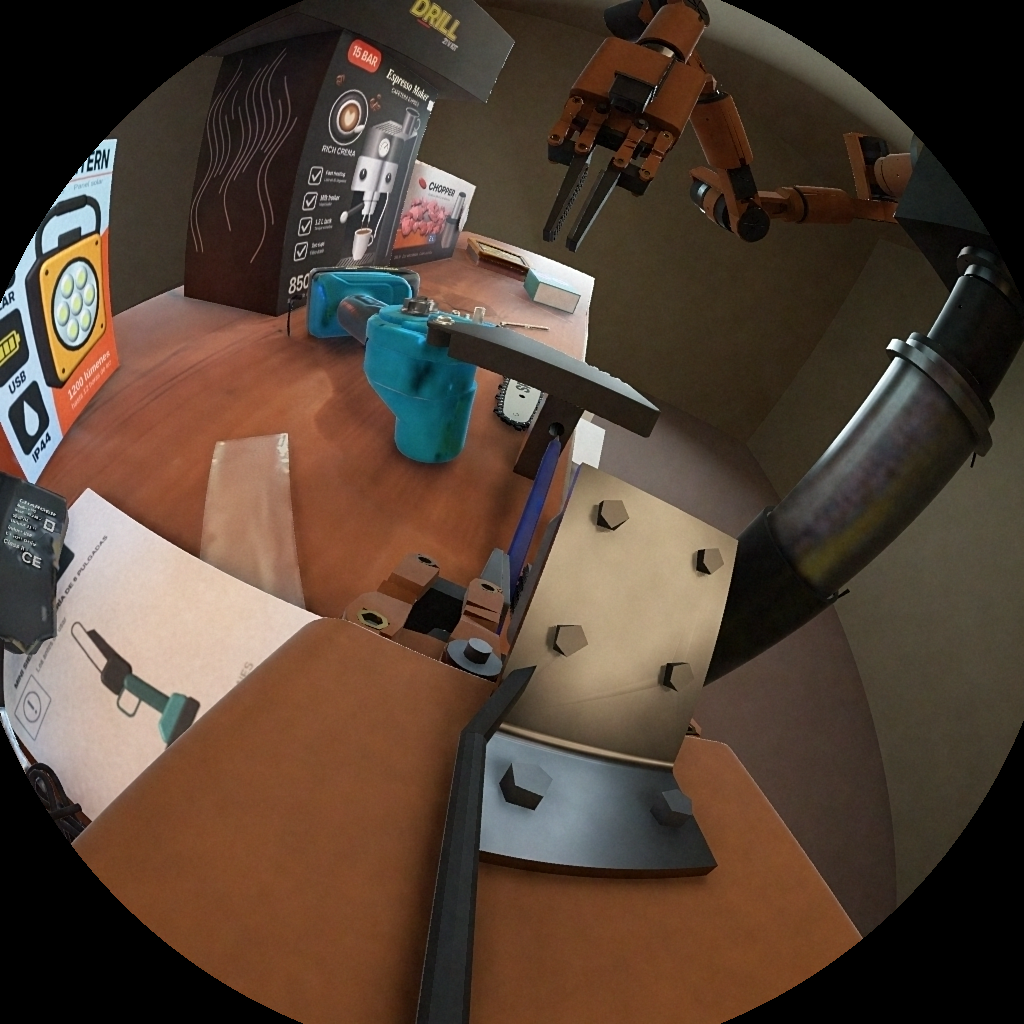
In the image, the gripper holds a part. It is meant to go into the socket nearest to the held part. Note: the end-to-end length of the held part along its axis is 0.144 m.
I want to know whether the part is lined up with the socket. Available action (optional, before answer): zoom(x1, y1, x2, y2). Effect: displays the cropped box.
zoom(510, 400, 610, 500)
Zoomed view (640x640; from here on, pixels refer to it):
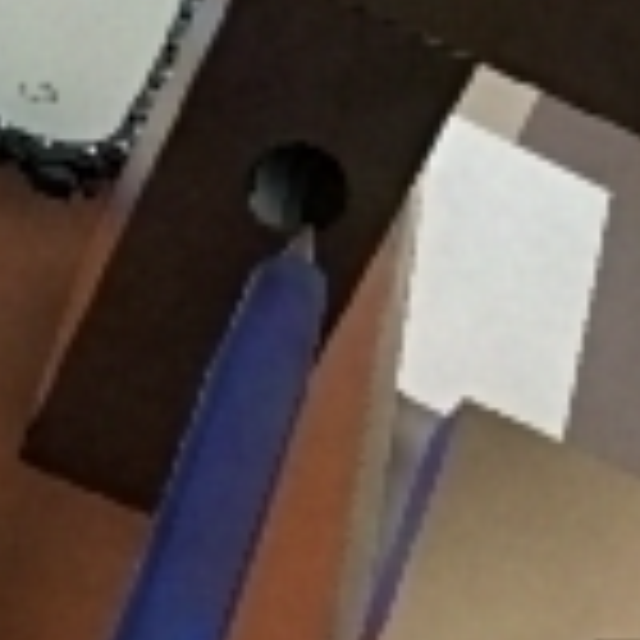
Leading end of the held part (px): [307, 229]
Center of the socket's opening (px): [298, 189]
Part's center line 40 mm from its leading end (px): [219, 523]
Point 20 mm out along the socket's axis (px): [277, 290]
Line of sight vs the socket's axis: 29°
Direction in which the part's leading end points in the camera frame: [0.27, -0.78, 0.57]
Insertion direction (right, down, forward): [0.20, -0.65, 0.73]
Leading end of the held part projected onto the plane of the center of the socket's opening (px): [314, 192]
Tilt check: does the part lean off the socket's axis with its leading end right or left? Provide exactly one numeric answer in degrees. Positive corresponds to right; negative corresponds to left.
4
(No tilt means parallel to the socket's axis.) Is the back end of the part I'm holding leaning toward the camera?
No.
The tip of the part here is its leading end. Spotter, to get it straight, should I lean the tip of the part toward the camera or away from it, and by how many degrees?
Away from the camera, 12°
